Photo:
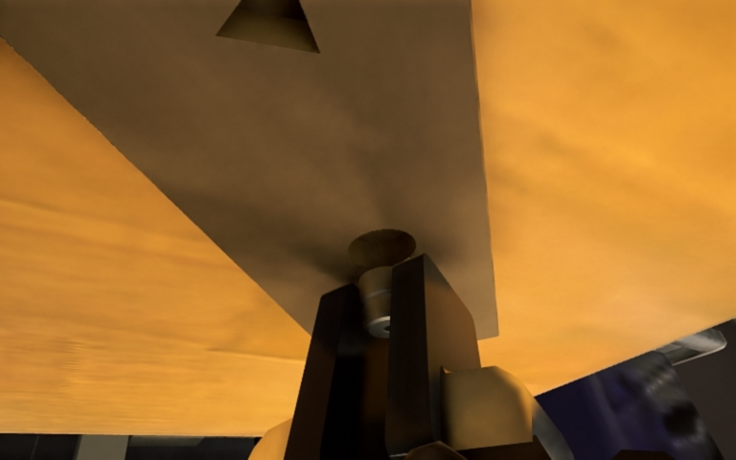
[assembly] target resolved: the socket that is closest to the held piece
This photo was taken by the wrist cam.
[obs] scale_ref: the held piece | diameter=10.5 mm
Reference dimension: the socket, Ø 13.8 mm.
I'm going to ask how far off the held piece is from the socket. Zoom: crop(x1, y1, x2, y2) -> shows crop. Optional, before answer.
crop(300, 190, 460, 350)
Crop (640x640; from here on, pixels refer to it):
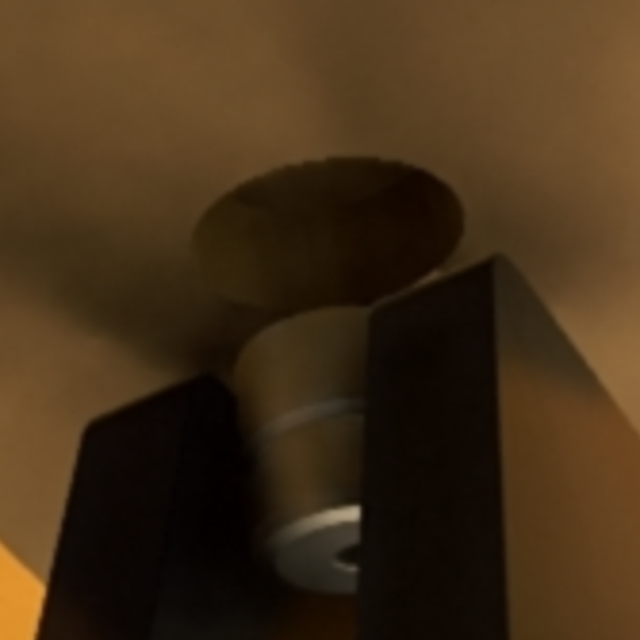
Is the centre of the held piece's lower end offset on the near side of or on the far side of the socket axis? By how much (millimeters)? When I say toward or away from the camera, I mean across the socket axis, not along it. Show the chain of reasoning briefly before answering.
Leading end at (336, 357), socket at (327, 239)
Gap along the axis ≈ 3.9 mm
Pushed straight in, it lands at (327, 291)
Its miss has a component of 51.8 px to the far side
Scale that way ≈ 10.33 px/mm
Offset = 51.8 / 10.33 = 5.0 mm
Final answer: Far side, 5.0 mm
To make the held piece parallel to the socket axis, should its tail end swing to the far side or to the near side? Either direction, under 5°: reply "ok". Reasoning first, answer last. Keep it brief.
Leading end at (336, 357)
10 mm back along its center line: (360, 538)
If it were straight, that would be at (363, 539)
The difference has a component of 1.2 px to the near side
At about 8.46 px/mm, that's 1.2 / 8.46 = 0.1 mm
Its tail end leans asin(0.1 / 10) = 1° that way, so its leading end points to the far side
Final answer: ok
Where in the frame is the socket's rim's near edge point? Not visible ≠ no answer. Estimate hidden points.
(316, 159)
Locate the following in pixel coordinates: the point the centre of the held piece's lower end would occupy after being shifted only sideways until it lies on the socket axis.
(337, 306)
